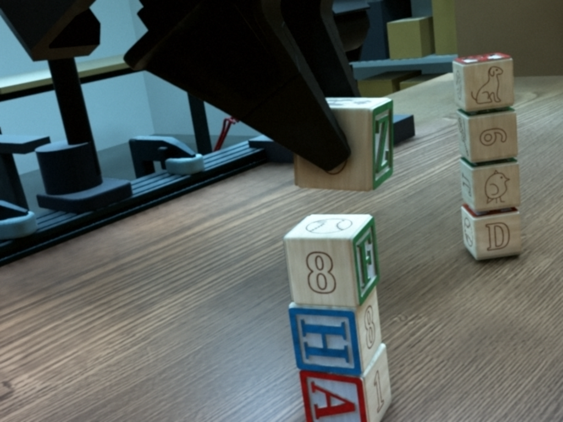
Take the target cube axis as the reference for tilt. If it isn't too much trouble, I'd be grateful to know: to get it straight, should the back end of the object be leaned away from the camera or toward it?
Toward

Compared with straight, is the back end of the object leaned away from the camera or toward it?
Away from the camera

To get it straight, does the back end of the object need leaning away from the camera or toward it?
Toward the camera

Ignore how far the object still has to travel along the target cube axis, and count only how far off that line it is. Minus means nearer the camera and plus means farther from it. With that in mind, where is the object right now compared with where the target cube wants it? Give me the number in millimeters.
-16.6 mm

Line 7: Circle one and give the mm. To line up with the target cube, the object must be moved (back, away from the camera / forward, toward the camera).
Back, away from the camera, 16.6 mm

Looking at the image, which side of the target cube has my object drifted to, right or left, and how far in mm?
Right, 8.4 mm

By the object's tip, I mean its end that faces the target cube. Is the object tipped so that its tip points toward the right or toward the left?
Its tip points toward the left.

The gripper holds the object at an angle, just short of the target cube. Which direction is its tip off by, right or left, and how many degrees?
Left, 6 degrees

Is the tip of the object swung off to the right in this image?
No.
